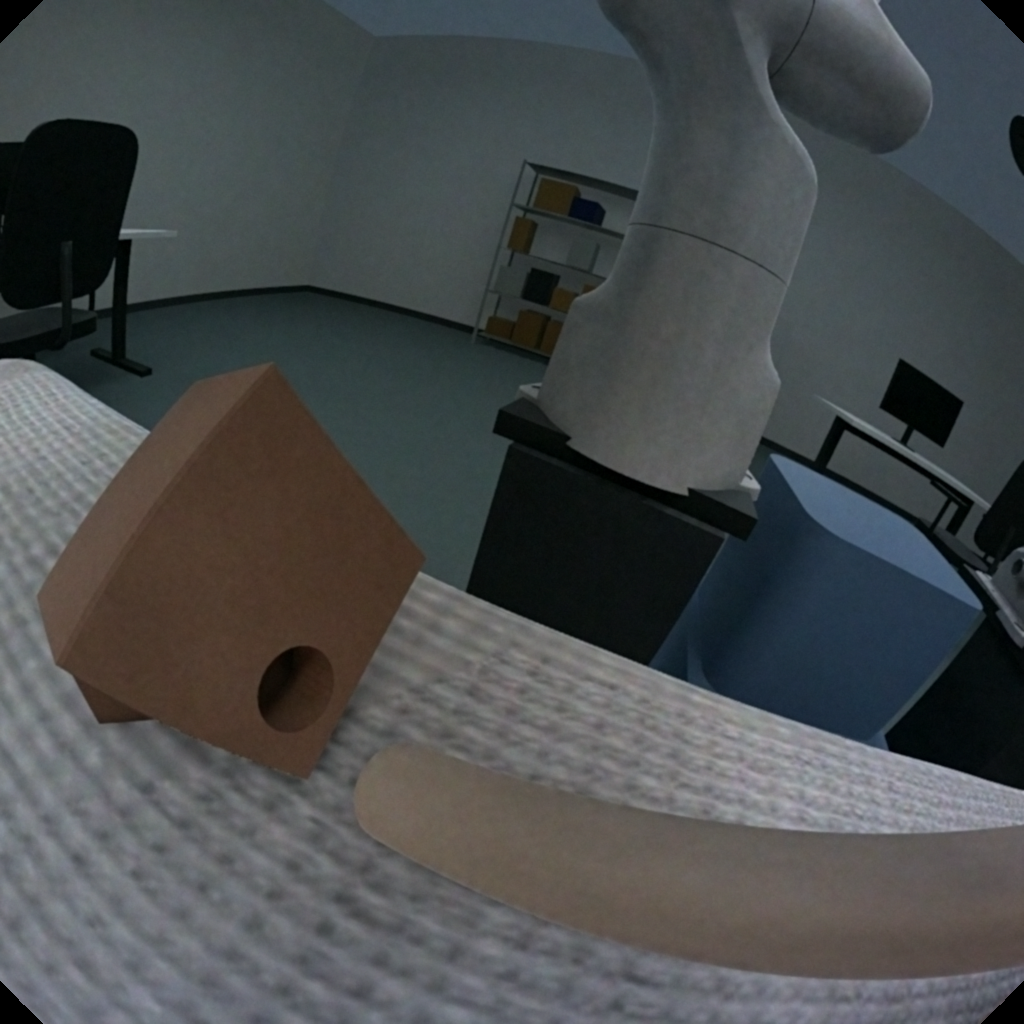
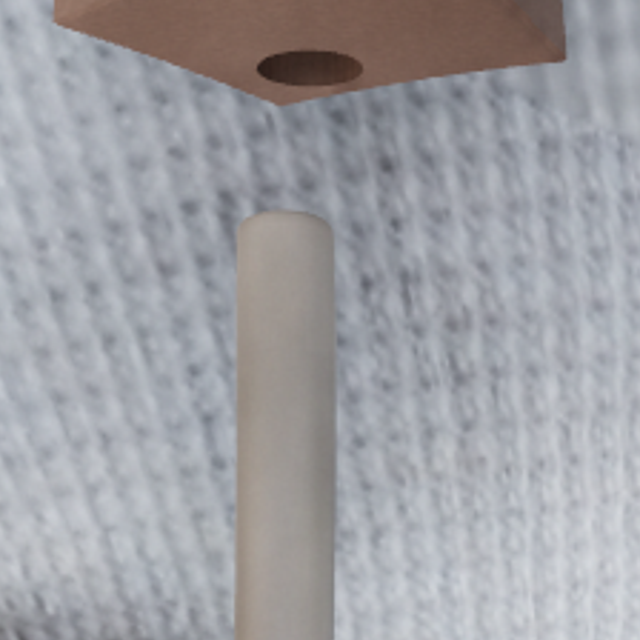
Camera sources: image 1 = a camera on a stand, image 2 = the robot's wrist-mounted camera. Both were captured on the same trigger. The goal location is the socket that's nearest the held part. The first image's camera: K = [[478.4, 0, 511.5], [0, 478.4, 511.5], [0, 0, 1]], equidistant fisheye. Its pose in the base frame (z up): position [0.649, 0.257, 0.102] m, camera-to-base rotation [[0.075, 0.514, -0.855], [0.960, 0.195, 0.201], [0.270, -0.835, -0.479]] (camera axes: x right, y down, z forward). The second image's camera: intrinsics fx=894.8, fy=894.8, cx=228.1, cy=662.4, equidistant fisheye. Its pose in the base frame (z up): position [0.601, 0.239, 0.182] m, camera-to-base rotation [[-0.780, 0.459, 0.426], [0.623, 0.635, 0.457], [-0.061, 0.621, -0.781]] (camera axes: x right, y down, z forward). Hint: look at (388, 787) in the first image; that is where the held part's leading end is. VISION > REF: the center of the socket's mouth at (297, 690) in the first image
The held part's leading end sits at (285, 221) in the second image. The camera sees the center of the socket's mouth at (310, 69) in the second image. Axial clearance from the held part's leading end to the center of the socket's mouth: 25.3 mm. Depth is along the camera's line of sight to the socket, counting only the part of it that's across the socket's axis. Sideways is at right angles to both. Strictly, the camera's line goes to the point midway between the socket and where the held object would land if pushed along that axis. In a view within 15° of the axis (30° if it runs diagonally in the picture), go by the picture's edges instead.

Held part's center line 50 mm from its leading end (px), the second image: (285, 531)
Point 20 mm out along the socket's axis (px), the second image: (312, 184)
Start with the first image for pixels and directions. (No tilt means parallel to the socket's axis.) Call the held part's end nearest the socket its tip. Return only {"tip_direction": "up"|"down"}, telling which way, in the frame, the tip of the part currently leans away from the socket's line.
{"tip_direction": "down"}
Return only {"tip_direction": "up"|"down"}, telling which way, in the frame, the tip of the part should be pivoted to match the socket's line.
{"tip_direction": "up"}
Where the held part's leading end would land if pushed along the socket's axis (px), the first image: (285, 719)
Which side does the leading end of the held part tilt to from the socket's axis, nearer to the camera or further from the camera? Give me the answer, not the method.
Further
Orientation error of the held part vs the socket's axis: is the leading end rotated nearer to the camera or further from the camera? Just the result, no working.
Further
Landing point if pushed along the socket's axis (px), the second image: (282, 77)
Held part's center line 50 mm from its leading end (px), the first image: (763, 899)
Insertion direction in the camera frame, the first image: [-0.86, -0.12, 0.50]
